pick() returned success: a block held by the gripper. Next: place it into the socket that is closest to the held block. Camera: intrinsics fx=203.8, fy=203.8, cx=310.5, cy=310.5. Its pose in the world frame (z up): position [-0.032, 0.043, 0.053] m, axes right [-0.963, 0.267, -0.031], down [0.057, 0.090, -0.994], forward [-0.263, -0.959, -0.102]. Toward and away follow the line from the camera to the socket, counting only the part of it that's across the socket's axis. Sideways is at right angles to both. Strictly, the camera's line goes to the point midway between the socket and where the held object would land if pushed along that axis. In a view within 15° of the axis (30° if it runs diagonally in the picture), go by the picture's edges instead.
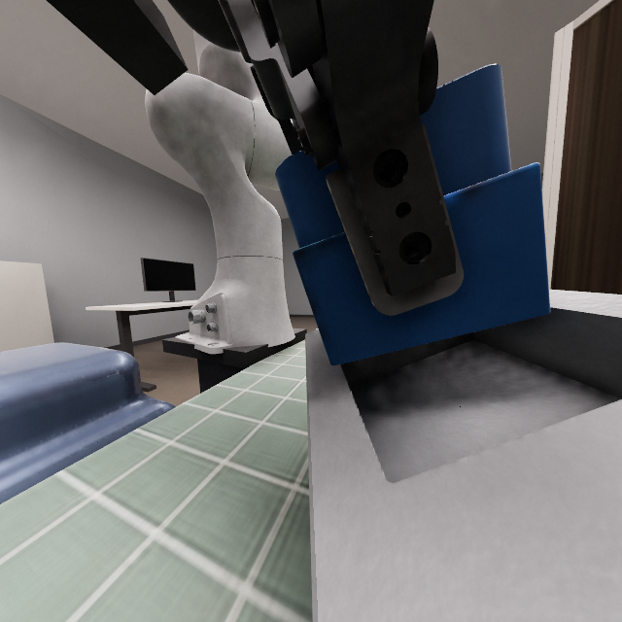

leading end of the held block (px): (399, 313)
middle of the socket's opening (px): (441, 344)
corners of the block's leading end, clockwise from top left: (332, 313), (439, 282), (554, 313), (330, 367)
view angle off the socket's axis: 61°
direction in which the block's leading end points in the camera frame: [0.32, 0.92, 0.22]
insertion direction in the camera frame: [0.38, 0.90, 0.19]
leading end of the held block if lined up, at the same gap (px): (438, 334)
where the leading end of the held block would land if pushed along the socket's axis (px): (402, 321)
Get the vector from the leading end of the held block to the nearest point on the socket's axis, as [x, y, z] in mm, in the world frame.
[7.7, 27.3, -3.0]
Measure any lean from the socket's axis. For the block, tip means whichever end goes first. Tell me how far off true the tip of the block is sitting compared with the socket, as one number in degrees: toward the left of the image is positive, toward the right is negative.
4°
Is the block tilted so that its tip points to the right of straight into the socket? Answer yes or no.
no
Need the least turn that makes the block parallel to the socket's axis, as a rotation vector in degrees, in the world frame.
[2, 3, -1]
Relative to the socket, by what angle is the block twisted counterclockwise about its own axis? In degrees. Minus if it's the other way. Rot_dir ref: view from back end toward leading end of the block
-9
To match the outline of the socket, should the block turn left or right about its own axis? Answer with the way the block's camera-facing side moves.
right
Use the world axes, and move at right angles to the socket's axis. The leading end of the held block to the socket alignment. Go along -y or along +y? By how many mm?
27.3 mm +y
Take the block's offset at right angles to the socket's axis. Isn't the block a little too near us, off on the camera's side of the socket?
No
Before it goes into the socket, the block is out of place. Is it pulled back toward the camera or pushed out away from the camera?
Pushed out
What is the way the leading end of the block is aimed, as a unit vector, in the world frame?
[-0.31, -0.04, -0.95]
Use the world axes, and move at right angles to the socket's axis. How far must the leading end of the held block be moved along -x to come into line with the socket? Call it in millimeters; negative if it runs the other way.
-7.7
